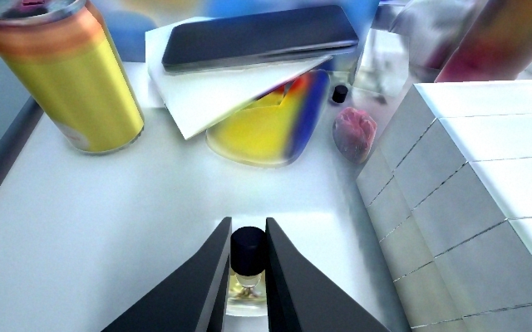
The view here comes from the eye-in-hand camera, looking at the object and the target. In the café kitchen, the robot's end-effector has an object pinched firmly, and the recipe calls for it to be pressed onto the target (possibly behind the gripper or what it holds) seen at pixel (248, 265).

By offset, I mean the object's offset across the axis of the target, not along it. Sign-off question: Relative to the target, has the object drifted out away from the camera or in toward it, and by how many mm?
In toward the camera, 0.7 mm
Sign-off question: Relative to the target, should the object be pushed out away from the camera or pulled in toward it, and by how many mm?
Out away from the camera, 0.7 mm
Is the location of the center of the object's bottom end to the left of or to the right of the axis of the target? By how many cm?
0.00 cm
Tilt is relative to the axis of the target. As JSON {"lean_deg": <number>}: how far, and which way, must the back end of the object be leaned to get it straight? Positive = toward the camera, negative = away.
{"lean_deg": 32.9}
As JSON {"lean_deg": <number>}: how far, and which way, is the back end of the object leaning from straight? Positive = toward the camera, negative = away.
{"lean_deg": -32.9}
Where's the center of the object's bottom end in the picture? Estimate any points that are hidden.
[248, 263]
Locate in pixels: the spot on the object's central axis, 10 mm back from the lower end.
[249, 243]
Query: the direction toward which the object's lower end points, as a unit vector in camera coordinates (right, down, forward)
[-0.05, 0.93, 0.36]
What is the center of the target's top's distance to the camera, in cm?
12.4 cm
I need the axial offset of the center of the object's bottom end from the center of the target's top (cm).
0.51
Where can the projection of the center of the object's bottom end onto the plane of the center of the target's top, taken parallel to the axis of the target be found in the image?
[248, 267]
